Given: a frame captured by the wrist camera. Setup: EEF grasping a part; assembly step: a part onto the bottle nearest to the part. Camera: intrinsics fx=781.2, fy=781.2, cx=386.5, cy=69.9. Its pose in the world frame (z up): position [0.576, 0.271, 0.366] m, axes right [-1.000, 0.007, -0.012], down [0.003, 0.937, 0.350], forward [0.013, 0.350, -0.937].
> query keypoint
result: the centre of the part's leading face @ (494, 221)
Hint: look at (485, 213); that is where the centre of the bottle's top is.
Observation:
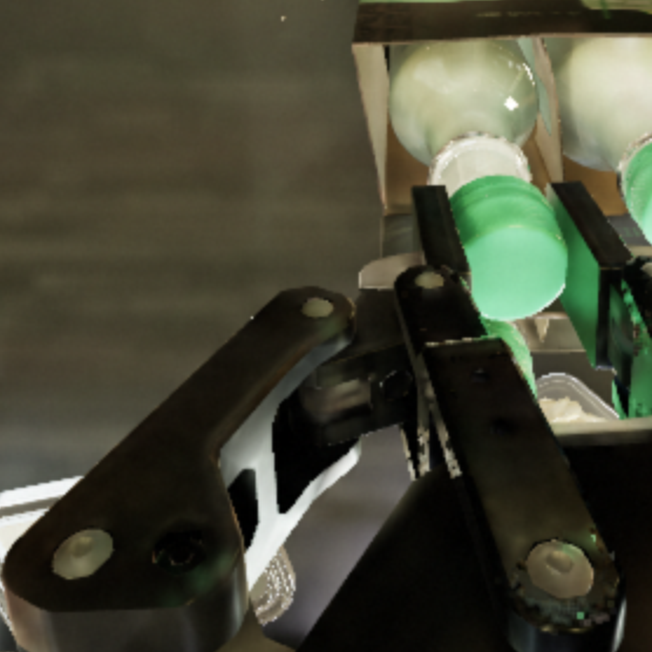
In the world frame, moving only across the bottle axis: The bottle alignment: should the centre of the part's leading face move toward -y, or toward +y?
+y
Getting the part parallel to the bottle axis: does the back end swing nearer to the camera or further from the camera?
Nearer
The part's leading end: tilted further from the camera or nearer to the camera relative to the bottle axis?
Nearer
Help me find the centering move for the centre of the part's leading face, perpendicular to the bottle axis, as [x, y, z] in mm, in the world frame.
[0.3, 5.7, 0.0]
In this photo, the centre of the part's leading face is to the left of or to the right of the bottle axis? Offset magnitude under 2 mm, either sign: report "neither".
neither
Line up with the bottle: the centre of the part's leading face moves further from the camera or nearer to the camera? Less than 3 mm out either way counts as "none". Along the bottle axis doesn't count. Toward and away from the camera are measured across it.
Further
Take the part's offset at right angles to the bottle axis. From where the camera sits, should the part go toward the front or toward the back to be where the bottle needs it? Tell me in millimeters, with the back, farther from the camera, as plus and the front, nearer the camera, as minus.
+5.5 mm
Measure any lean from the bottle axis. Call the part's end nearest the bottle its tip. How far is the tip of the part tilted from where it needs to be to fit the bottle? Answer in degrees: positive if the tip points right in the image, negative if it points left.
-3°
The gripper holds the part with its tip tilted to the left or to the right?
The tip is tilted to the left.
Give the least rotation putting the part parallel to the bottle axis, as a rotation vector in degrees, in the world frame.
[4, 4, 0]
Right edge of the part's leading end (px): (549, 209)
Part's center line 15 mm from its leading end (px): (507, 264)
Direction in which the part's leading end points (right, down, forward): [-0.05, -0.41, 0.91]
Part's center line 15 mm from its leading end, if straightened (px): (502, 260)
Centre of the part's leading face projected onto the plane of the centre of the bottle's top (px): (487, 192)
